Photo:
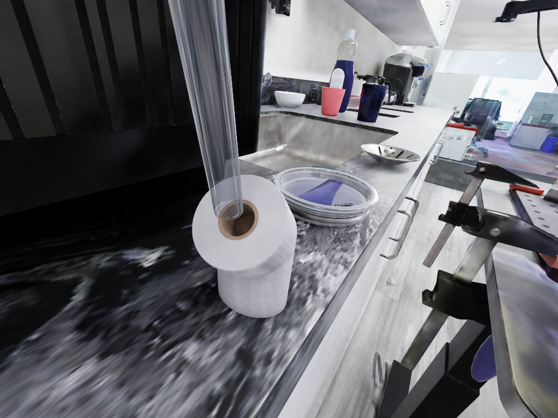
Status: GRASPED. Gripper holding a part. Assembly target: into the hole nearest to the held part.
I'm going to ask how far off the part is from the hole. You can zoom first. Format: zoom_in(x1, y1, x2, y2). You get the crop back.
zoom_in(140, 70, 310, 240)
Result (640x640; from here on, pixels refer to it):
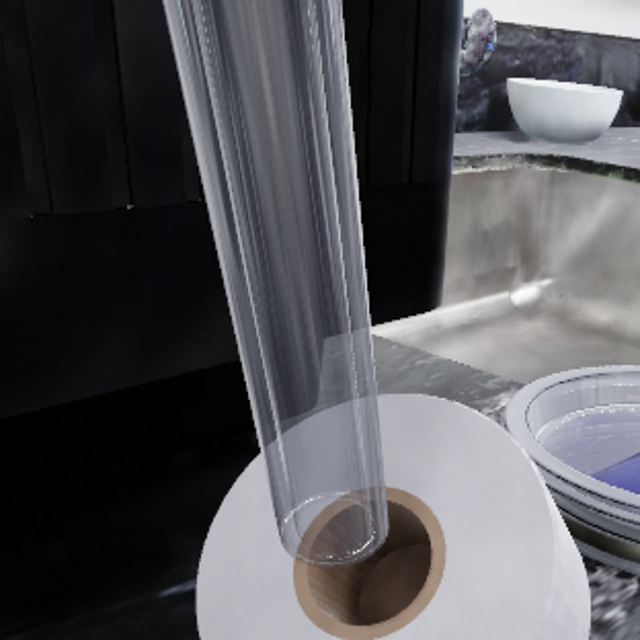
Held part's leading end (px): (334, 528)
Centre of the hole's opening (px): (368, 561)
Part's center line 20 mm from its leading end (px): (304, 331)
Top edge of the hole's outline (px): (372, 499)
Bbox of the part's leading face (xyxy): [279, 491, 388, 568]
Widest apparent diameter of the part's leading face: 109 px
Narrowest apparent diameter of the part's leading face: 76 px
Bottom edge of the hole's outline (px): (364, 626)
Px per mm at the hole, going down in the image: 10.1
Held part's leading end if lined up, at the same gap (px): (337, 535)
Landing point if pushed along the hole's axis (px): (365, 554)
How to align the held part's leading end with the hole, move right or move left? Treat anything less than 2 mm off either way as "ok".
ok
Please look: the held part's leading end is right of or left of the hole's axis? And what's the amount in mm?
0.3 mm left
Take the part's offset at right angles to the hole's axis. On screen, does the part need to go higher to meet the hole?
No
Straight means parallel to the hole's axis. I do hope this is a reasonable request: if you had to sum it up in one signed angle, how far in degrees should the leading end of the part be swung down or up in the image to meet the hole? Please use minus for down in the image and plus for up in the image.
+23°
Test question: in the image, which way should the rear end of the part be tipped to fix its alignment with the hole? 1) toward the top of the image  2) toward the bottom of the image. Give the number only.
2
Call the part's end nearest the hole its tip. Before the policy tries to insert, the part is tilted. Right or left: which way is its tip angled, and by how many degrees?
Left, 14 degrees
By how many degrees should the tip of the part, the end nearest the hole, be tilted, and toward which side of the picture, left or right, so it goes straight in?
14° to the right
